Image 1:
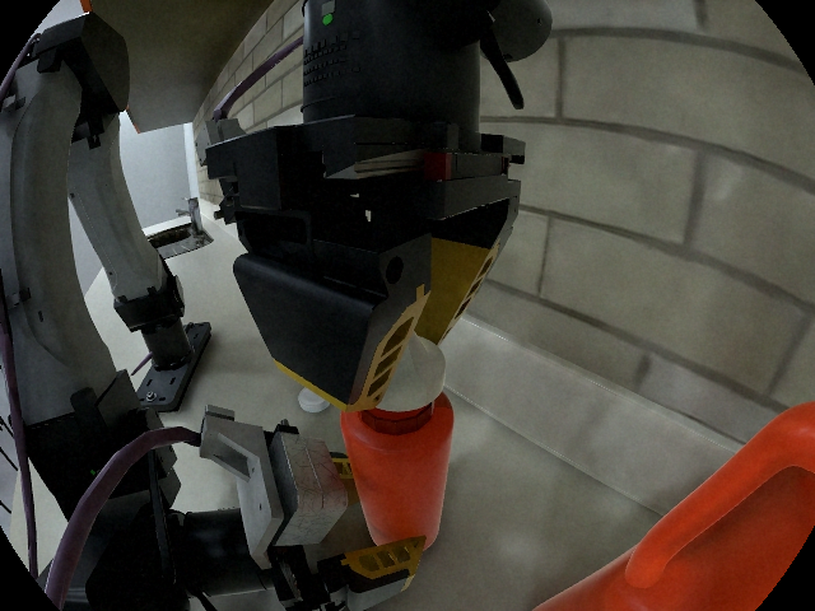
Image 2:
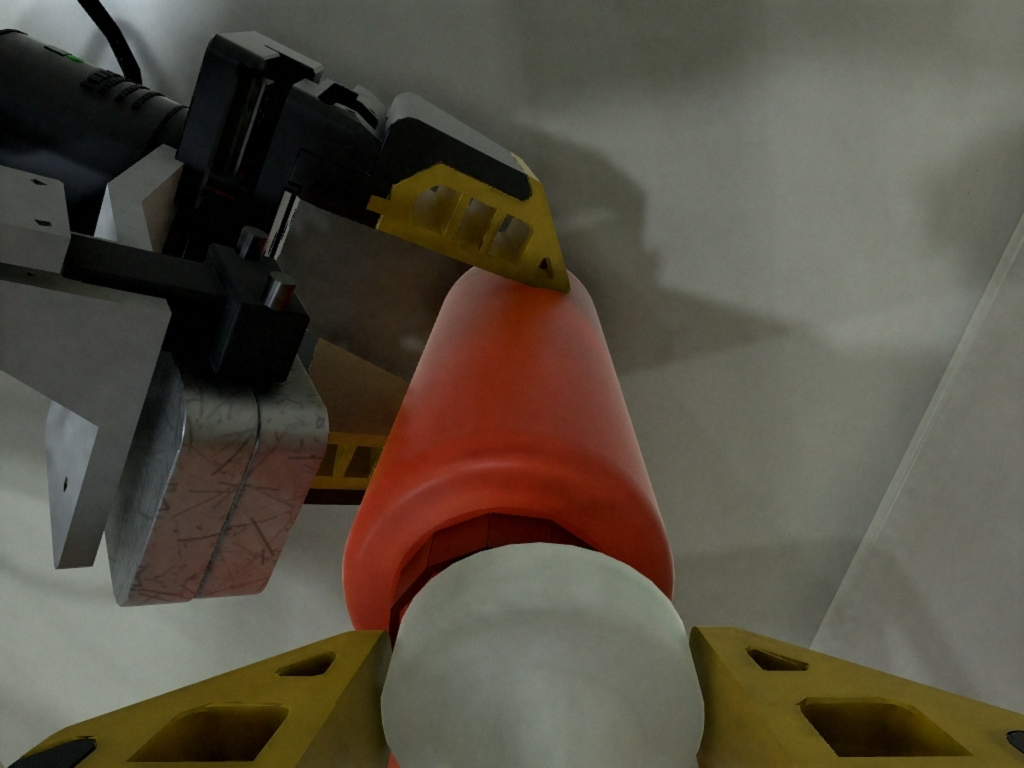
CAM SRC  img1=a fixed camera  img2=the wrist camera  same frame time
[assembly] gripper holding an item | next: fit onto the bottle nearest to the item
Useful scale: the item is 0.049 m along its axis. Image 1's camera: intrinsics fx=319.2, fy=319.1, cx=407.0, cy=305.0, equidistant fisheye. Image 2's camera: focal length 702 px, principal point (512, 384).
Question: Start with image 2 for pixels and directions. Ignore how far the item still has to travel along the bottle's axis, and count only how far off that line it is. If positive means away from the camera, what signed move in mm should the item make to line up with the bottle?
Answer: +1.5 mm
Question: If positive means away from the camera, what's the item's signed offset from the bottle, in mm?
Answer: -1.5 mm
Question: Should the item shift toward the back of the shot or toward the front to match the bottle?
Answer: Toward the back
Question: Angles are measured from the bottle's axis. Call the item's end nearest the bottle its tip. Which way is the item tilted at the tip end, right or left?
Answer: Right
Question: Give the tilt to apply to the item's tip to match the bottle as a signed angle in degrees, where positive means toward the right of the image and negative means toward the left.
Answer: -2°
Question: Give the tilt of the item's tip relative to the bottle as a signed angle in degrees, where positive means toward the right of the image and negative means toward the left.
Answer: +2°
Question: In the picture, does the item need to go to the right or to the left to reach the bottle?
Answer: It needs to go to the left.
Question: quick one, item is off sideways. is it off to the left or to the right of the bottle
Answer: to the right
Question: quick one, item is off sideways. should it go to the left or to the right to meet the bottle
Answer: to the left
